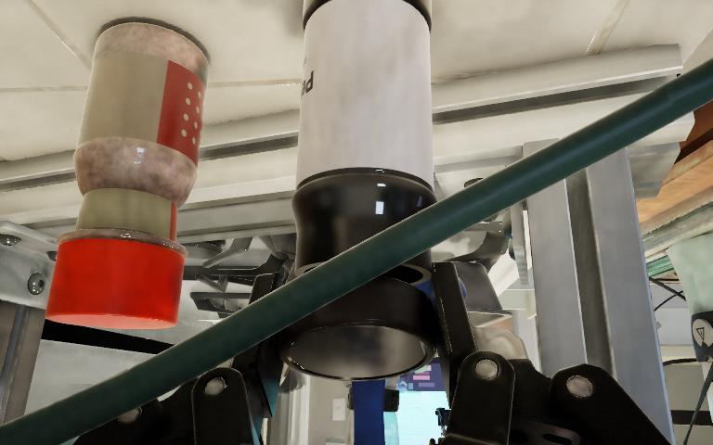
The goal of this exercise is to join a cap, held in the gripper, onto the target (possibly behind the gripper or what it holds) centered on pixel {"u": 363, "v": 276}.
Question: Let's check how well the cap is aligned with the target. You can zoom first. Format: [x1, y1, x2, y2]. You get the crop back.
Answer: [180, 145, 480, 445]
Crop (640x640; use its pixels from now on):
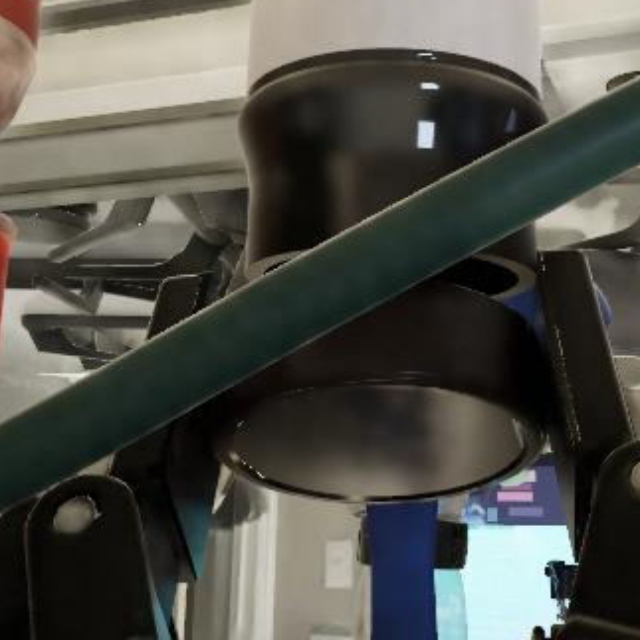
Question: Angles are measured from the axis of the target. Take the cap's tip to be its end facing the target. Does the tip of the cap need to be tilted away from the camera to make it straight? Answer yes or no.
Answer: no
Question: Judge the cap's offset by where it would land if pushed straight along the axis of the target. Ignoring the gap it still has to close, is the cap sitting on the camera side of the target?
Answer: No
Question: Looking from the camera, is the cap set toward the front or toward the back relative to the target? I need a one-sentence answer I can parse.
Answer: It is set toward the back.
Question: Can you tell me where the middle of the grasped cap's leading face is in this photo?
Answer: (377, 355)
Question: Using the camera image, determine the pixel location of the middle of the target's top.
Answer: (390, 281)
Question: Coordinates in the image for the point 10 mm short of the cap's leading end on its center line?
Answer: (378, 422)
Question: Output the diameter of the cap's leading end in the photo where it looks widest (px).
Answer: 322 px
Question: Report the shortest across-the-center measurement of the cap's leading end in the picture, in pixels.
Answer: 144 px
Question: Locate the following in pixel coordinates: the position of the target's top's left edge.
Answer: (244, 280)
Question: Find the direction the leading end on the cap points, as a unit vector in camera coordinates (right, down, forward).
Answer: [-0.01, -0.81, 0.59]
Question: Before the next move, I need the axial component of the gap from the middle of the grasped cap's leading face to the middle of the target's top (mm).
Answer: 9.3 mm
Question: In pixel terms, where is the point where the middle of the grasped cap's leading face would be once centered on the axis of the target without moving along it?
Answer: (390, 349)
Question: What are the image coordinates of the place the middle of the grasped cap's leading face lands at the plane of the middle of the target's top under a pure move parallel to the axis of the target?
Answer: (378, 290)
